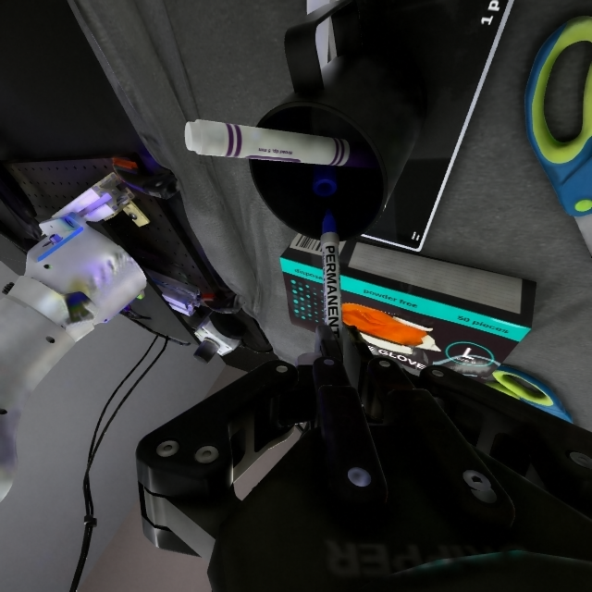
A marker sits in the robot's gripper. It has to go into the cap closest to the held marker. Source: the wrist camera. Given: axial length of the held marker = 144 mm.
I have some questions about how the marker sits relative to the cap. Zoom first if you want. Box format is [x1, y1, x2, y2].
[270, 160, 370, 260]
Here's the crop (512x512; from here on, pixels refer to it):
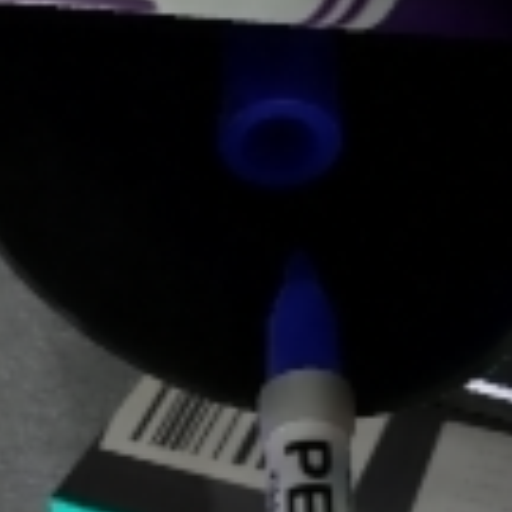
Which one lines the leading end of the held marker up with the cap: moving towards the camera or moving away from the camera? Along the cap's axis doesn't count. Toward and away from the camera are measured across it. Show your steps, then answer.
Leading end at [298, 252], cap at [279, 145]
Gap along the axis ≈ 15.7 mm
Pushed straight in, it lands at [296, 160]
Its miss has a component of 16.0 px away from the camera
Scale that way ≈ 5.61 px/mm
Offset = 16.0 / 5.61 = 2.9 mm
Final answer: towards
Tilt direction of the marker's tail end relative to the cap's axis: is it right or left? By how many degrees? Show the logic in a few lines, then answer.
Leading end at [298, 252]
30 mm back along its center line: [307, 446]
If it were straight, that would be at [303, 447]
The difference has a component of 4.7 px right
At about 8.4 px/mm, that's 4.7 / 8.4 = 0.6 mm
Its tail end leans asin(0.6 / 30) = 1° that way, so its leading end points left
Final answer: right, 1°
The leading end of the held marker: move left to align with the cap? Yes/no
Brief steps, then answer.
Leading end at [298, 252], cap at [279, 145]
Gap along the axis ≈ 15.7 mm
Pushed straight in, it lands at [296, 160]
Its miss has a component of 16.7 px right
Scale that way ≈ 7.65 px/mm
Offset = 16.7 / 7.65 = 2.2 mm
Final answer: yes
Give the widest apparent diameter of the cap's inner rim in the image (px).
73 px
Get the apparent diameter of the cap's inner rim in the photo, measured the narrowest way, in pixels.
54 px
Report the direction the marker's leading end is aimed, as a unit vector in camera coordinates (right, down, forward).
[0.01, -0.89, 0.45]
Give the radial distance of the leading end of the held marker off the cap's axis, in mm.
3.6 mm
